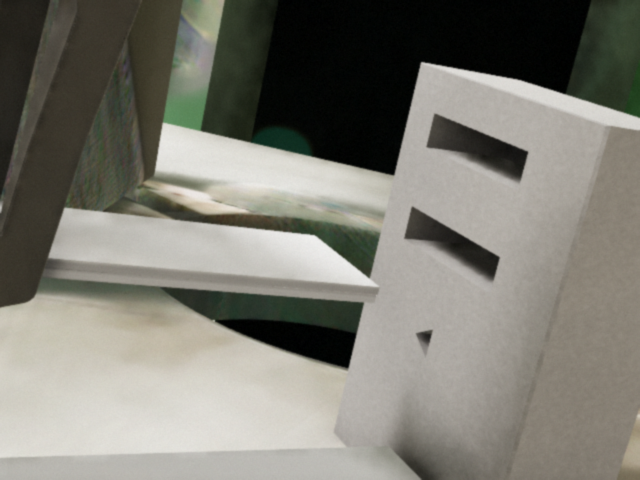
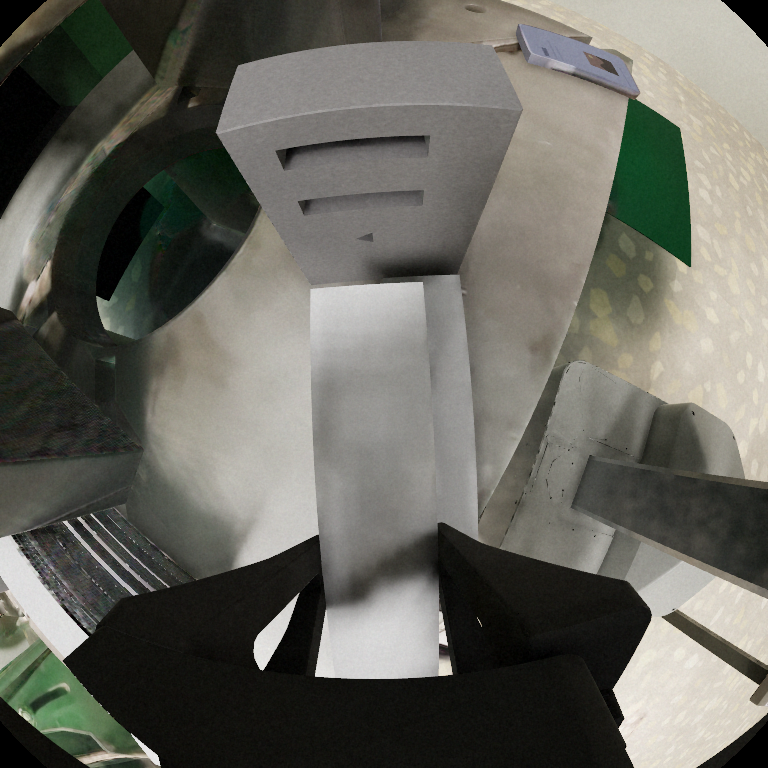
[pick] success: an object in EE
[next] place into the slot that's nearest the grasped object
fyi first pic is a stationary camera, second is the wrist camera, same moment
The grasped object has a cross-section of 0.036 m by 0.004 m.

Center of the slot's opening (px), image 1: x=448, y=247
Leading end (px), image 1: x=343, y=267
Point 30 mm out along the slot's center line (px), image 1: x=345, y=238
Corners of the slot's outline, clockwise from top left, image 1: x=411, y=206, x=500, y=257, x=490, y=294, x=403, y=238
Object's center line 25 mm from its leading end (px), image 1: x=249, y=258
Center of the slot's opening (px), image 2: x=361, y=201
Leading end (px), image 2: x=366, y=287
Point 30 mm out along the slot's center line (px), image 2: x=365, y=281
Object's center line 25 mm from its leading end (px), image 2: x=369, y=362
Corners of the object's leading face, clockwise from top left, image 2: x=310, y=289, x=422, y=281, x=421, y=286, x=313, y=293
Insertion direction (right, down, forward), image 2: [-0.06, -0.99, 0.10]
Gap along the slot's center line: 29 mm
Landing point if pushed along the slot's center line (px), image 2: x=363, y=213
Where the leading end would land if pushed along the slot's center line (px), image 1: x=441, y=273
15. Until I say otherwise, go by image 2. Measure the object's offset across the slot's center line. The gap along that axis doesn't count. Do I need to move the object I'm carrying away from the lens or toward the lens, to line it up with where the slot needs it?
I need to move it toward the lens.
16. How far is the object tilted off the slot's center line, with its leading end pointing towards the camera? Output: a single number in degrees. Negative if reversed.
-1
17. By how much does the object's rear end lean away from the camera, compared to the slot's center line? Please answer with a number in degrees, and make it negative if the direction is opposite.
-1
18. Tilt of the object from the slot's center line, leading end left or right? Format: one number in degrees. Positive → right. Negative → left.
1
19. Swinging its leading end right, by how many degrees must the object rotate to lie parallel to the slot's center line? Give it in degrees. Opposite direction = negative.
-1
